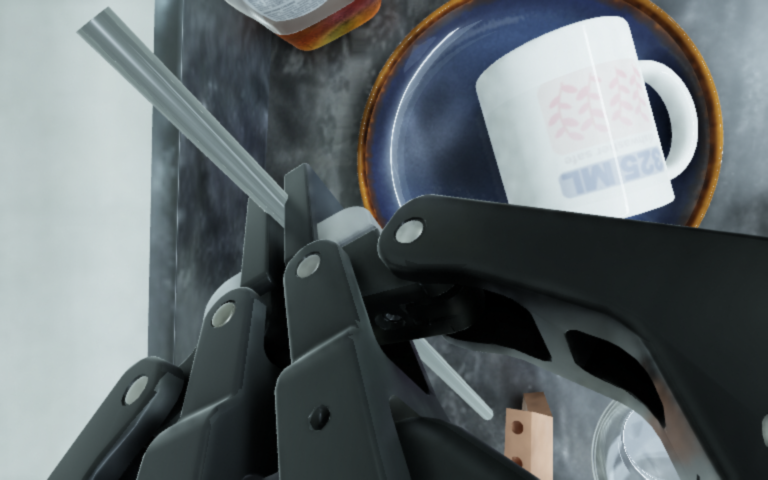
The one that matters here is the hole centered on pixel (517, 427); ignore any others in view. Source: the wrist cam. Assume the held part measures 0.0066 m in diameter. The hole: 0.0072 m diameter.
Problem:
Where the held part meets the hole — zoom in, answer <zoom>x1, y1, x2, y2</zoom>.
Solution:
<zoom>460, 360, 560, 460</zoom>
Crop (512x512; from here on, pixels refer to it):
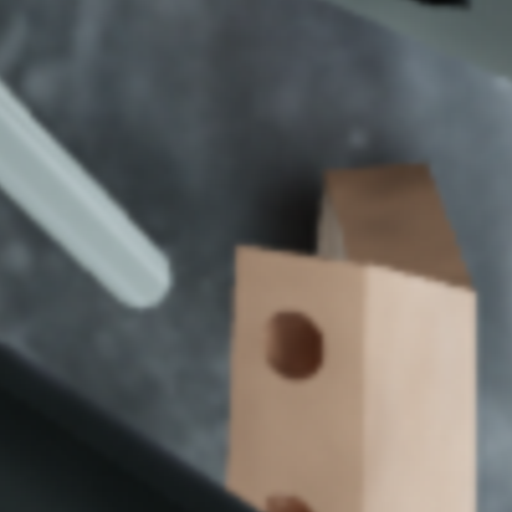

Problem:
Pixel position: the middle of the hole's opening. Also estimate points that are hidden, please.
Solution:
x=292, y=345

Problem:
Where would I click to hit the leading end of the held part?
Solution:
x=139, y=274

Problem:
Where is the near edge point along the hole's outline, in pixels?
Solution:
x=324, y=352

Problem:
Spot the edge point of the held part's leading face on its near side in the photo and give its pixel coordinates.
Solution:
x=170, y=281

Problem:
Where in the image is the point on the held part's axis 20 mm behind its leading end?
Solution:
x=82, y=218

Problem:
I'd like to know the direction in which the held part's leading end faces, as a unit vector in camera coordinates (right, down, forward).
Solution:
[0.46, 0.58, 0.68]

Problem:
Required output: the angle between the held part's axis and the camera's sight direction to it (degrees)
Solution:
21

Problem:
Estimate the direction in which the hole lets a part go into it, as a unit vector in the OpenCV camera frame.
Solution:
[0.62, 0.39, 0.68]

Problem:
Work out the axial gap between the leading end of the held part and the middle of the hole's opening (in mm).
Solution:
27.2

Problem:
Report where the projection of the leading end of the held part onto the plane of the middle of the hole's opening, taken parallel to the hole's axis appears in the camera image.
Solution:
x=243, y=297

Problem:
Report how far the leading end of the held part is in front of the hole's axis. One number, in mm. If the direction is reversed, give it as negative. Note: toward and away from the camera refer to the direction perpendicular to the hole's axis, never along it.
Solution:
-6.0

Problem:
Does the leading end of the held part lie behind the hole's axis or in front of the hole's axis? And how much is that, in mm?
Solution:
6.0 mm behind

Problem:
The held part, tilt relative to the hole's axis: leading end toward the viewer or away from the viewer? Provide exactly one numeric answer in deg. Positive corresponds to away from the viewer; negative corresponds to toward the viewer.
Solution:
8

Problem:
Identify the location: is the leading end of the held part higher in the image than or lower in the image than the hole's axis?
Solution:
higher

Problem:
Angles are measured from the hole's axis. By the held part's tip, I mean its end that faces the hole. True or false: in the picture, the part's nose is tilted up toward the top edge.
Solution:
False

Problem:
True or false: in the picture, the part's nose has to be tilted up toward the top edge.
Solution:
True
